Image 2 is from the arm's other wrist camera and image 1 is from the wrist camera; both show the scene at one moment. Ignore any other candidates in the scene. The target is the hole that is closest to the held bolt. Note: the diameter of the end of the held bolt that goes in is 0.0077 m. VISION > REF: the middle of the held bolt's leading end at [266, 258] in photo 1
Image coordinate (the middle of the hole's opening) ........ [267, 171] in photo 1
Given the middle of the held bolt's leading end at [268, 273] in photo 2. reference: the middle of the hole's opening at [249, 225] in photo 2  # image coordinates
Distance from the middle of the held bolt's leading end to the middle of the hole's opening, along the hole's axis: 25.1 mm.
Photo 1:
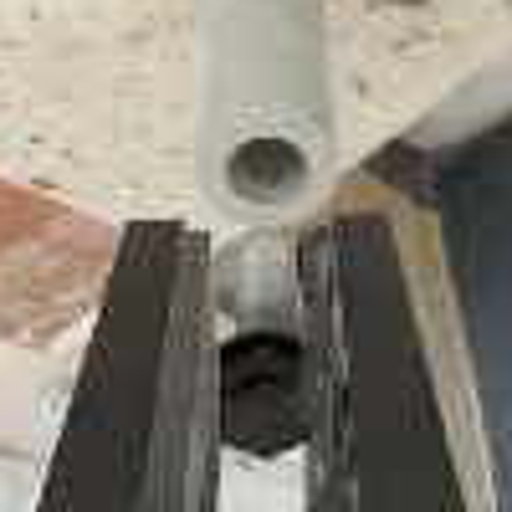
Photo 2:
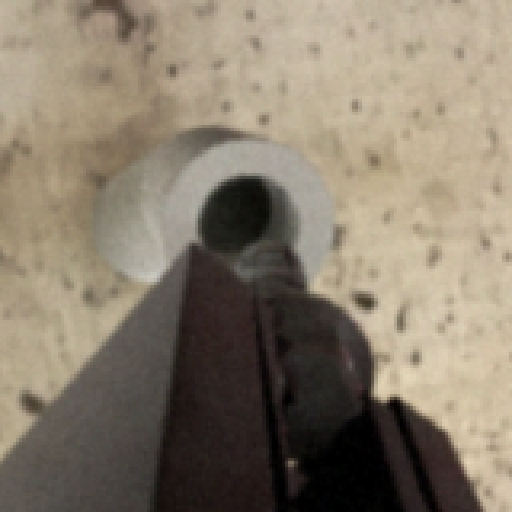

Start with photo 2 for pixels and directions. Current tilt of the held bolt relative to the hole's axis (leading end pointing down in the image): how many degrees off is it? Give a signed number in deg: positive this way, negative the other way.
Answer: -8
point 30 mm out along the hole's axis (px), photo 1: [269, 297]
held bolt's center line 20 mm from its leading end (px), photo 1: [265, 336]
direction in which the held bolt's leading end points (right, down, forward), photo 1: [0.00, -0.38, 0.93]
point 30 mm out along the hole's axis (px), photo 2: [290, 257]
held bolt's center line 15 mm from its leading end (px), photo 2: [276, 316]
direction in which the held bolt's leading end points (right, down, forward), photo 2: [-0.04, -0.07, 1.00]
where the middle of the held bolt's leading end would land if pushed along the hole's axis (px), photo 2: [236, 243]
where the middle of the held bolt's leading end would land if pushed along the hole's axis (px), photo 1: [265, 156]
